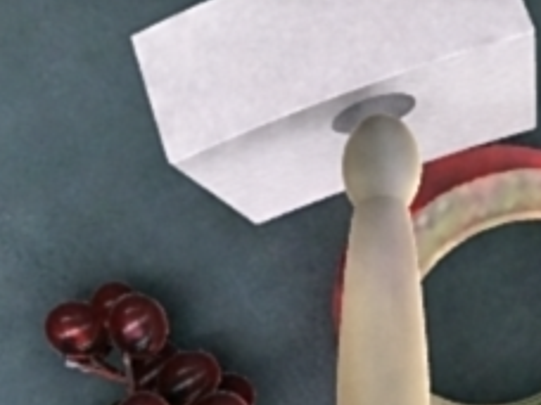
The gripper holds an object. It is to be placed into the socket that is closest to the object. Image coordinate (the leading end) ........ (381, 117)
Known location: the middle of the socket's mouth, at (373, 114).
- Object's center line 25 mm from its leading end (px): (381, 226)
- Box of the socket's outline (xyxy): [331, 93, 416, 134]
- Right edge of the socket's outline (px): (416, 100)
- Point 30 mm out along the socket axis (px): (418, 241)
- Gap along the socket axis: 5.4 mm
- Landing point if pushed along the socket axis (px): (373, 94)
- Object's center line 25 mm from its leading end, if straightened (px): (421, 229)
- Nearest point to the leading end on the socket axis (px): (381, 135)
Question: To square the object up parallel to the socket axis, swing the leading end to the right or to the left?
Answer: Left
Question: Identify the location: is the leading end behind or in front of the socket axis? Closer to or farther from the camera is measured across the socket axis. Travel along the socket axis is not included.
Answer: In front
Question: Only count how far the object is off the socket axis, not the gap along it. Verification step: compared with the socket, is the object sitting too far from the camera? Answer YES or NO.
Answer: NO
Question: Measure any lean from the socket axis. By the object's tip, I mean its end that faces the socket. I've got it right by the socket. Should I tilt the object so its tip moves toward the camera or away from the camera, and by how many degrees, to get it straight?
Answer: Tip toward the camera, 13°
